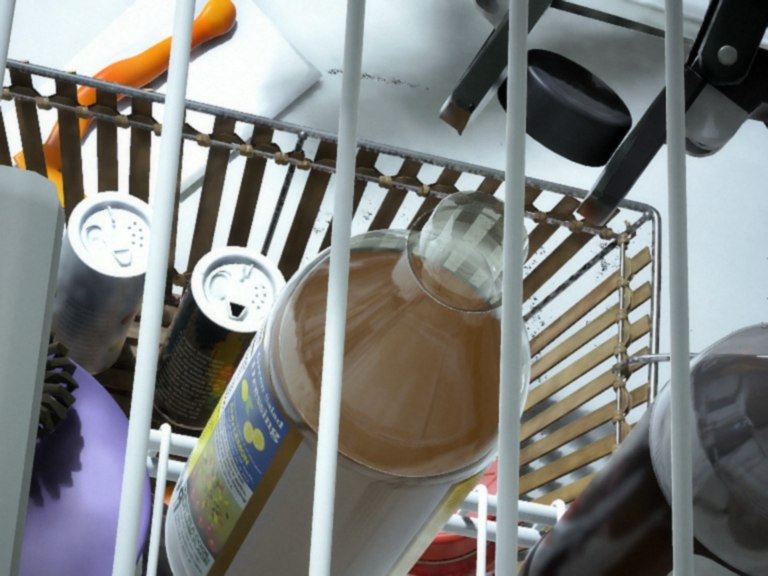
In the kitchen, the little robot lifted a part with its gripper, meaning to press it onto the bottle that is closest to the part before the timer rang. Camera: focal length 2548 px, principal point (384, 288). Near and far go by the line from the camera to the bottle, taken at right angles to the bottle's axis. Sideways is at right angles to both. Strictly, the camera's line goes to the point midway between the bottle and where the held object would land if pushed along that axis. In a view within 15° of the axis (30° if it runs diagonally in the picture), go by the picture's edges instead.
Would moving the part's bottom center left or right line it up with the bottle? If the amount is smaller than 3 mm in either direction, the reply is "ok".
ok
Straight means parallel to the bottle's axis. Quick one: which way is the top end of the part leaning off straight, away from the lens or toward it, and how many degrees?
Away from the lens, 31.4°
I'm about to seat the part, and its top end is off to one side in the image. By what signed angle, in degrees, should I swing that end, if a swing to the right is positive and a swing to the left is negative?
-1.8°
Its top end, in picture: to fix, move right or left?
left
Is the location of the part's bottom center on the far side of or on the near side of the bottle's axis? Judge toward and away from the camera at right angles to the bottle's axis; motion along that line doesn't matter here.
Far side
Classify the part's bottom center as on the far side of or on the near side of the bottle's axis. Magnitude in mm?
Far side, 13.3 mm
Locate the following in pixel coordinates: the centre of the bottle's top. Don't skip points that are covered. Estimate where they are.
(481, 232)
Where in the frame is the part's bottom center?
(552, 126)
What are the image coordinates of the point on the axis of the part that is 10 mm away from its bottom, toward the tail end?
(576, 91)
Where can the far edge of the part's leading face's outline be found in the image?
(562, 108)
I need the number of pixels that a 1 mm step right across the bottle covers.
4.2
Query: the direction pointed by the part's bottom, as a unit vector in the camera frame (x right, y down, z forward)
[-0.51, 0.76, 0.40]
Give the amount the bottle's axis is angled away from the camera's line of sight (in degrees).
37.0 degrees
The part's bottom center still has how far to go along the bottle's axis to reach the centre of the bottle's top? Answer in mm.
30.8 mm
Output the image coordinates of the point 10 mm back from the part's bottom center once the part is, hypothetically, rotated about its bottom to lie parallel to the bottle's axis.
(567, 102)
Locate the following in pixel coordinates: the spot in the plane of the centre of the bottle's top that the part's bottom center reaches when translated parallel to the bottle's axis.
(507, 196)
